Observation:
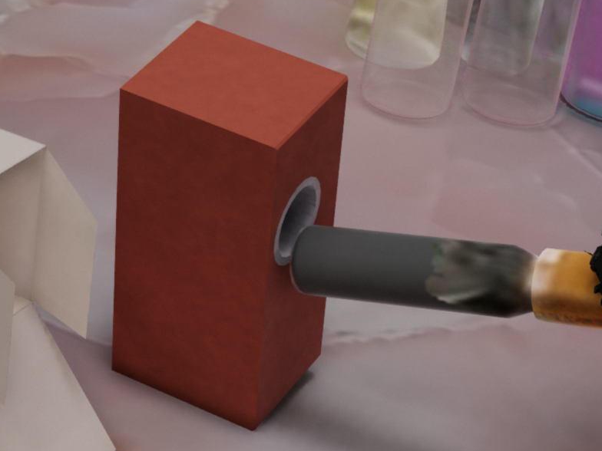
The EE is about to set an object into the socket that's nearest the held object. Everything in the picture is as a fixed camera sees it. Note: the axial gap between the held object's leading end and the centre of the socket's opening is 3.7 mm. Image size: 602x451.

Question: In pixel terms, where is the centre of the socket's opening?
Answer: (297, 221)
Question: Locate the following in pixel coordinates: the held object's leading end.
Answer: (305, 259)
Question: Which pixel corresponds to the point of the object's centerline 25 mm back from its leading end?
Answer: (403, 270)
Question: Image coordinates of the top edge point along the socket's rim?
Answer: (311, 185)
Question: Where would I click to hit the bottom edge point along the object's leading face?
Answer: (299, 293)
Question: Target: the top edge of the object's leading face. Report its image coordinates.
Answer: (310, 224)
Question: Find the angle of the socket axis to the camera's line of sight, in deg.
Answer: 70
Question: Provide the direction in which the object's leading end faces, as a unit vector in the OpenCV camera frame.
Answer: [-0.88, -0.09, 0.46]
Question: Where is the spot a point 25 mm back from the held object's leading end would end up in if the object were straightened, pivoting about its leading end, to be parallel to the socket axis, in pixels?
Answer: (401, 297)
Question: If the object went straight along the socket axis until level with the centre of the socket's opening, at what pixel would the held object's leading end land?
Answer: (291, 253)
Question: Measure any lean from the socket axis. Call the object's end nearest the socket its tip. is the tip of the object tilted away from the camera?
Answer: yes
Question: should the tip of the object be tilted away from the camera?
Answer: no
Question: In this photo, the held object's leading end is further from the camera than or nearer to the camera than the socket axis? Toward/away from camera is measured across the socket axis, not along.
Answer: further
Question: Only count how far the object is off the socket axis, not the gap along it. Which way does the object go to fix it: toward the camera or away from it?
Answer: Toward the camera, 4.0 mm.
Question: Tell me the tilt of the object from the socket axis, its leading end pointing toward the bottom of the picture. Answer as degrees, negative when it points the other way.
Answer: 14
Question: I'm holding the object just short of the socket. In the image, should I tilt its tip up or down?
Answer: Up
